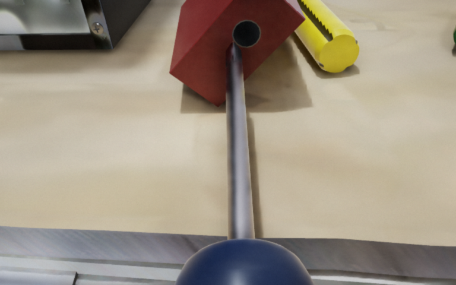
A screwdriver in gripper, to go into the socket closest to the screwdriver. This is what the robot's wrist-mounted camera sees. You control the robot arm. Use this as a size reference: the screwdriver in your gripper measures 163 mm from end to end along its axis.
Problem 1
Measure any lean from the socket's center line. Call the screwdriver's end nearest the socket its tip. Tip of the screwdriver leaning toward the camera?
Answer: Yes
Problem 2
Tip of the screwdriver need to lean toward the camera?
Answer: No
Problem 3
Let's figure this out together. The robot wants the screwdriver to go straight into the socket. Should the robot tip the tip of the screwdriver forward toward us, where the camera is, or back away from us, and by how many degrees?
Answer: Back away from us, 4 degrees.
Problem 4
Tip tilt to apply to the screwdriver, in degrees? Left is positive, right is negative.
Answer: +2°
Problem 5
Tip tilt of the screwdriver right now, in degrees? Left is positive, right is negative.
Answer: -2°
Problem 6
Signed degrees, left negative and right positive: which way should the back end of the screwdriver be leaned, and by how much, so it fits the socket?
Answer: +2°
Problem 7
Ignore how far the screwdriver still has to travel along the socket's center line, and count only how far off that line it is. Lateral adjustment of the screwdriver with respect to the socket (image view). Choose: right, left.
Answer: Right
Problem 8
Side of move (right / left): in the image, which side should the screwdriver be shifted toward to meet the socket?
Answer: Right
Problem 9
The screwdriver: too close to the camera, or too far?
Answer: Too far
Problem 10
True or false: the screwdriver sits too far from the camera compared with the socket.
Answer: True
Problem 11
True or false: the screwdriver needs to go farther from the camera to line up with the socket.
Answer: False
